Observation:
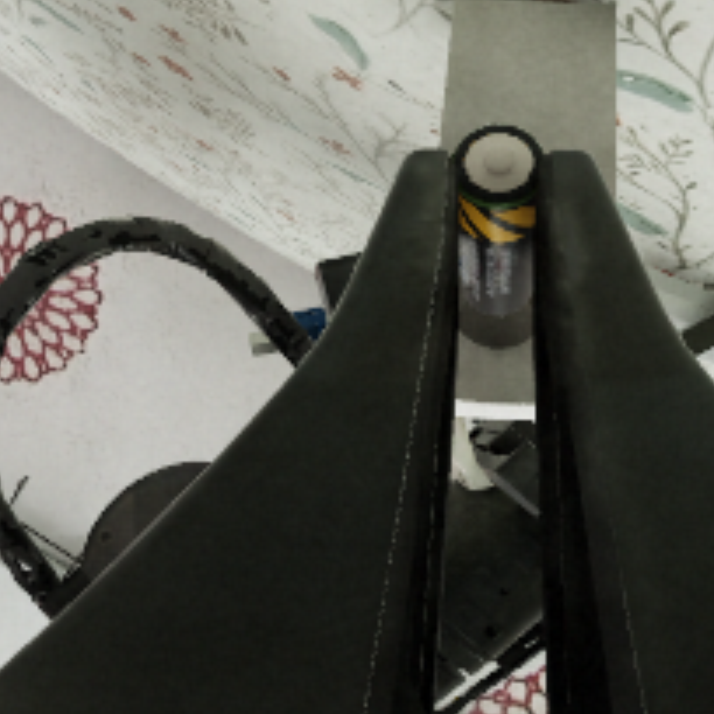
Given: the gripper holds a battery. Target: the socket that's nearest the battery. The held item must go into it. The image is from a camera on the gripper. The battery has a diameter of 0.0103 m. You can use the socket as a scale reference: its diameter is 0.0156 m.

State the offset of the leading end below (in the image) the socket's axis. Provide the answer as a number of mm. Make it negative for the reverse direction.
-0.1

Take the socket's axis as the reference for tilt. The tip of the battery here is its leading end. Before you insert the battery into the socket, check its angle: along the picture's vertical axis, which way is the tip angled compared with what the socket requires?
Down

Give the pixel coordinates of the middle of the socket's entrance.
(499, 304)

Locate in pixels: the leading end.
(497, 285)

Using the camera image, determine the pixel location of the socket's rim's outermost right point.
(547, 302)

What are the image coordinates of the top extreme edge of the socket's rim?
(498, 260)

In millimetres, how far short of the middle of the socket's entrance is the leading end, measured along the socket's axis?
Can't tell exactly when looking along the axis: roughly 10 to 26 mm. A side view would help.

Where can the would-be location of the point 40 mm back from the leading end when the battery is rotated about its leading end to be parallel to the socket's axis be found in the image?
(502, 215)

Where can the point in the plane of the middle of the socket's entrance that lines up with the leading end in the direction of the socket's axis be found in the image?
(496, 303)
